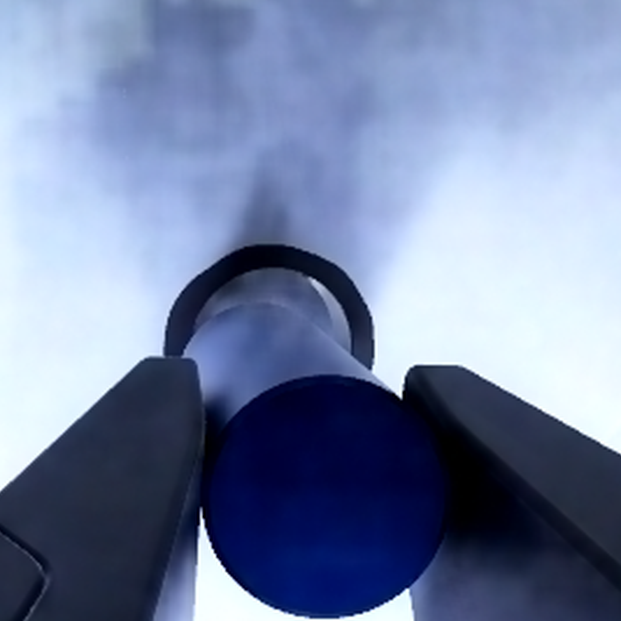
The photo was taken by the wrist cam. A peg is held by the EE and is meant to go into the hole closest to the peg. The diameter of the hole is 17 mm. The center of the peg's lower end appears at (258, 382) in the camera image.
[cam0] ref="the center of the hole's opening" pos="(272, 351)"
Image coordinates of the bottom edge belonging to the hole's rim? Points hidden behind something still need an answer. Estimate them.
(271, 434)
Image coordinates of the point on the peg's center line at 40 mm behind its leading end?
(305, 466)
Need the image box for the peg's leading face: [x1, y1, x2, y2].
[177, 302, 339, 462]
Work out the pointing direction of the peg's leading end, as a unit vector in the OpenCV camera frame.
[0.02, -0.10, 0.99]
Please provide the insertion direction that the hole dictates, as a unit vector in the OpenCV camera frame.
[-0.10, -0.12, 0.99]
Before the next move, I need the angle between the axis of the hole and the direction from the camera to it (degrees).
15°
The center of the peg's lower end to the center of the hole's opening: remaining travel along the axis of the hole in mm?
Can't tell exactly from nearly end-on: roughly 0 to 7 mm. A look from the side would help.
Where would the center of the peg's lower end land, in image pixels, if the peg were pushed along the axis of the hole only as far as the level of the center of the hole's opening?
(247, 374)
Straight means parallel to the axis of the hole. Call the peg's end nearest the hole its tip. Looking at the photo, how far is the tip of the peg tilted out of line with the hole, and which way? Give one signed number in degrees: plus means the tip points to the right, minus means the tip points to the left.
7°
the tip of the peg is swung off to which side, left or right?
right
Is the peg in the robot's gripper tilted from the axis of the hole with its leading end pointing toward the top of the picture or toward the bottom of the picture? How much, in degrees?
down, 1°
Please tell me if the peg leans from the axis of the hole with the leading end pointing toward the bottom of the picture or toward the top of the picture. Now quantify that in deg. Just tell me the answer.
down, 1°
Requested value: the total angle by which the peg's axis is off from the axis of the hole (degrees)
7°
